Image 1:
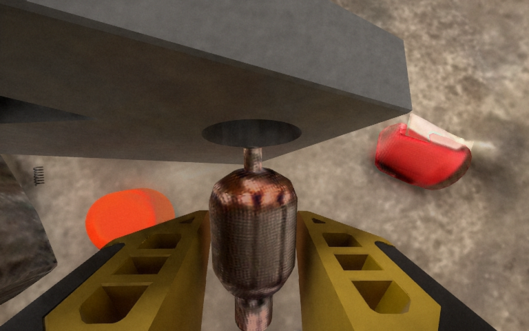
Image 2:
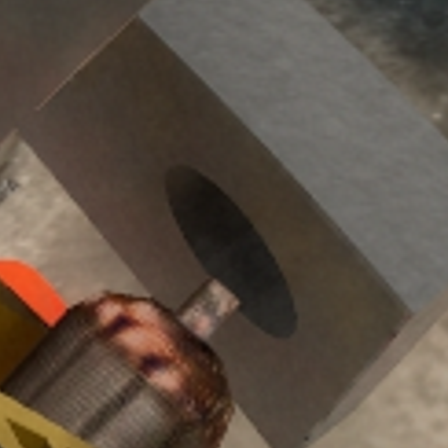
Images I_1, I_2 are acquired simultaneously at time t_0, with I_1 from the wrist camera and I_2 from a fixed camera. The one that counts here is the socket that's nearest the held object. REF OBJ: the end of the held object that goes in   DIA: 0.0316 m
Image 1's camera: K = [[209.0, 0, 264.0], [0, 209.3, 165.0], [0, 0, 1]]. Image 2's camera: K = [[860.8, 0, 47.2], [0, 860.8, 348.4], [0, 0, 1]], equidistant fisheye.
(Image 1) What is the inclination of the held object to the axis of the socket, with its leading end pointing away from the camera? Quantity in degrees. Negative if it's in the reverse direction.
-20.0
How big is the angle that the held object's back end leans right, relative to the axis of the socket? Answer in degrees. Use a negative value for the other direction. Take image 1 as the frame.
-0.8
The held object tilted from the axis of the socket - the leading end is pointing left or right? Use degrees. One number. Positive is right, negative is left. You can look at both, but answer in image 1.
0.8
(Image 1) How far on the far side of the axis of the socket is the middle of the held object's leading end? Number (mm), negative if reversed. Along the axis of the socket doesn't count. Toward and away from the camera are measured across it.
7
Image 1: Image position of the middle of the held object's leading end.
(252, 147)
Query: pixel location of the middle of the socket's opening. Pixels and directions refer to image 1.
(252, 136)
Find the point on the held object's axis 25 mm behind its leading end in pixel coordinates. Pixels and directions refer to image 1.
(253, 209)
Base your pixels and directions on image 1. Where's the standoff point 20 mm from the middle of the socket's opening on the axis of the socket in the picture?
(253, 194)
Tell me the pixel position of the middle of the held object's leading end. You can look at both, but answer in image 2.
(225, 288)
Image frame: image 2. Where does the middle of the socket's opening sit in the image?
(228, 253)
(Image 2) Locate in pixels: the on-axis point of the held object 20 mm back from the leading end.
(144, 376)
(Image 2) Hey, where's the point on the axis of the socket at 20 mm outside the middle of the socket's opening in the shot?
(128, 323)
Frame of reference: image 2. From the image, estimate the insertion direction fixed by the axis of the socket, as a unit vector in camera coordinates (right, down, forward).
[0.82, -0.57, 0.08]
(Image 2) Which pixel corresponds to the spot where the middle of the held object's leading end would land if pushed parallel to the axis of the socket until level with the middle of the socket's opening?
(236, 280)
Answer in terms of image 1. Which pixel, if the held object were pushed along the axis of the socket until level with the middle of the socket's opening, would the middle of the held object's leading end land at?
(252, 141)
